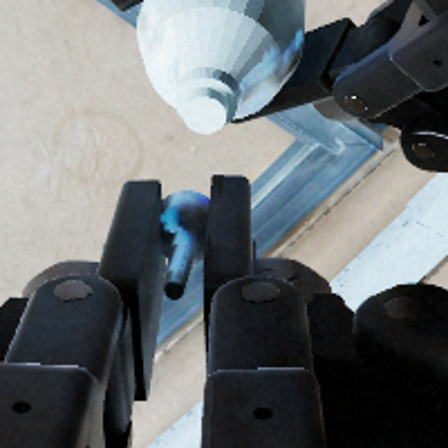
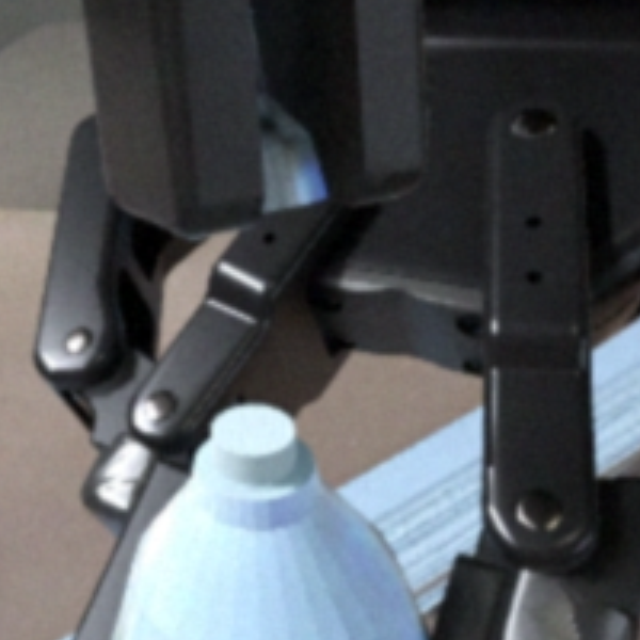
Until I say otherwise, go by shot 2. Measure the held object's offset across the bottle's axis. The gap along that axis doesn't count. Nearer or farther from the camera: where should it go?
farther
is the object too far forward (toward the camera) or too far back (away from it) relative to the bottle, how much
too far forward, 5.4 mm
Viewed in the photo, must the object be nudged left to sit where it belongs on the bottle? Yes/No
Yes
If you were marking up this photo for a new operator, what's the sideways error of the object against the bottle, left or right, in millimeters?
Right, 1.4 mm
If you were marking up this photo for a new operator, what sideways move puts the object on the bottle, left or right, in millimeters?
Left, 1.4 mm
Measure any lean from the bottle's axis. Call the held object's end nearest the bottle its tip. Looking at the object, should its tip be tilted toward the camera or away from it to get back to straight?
away
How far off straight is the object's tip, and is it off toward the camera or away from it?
21°, toward the camera
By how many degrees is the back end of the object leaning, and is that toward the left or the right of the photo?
8°, toward the left.
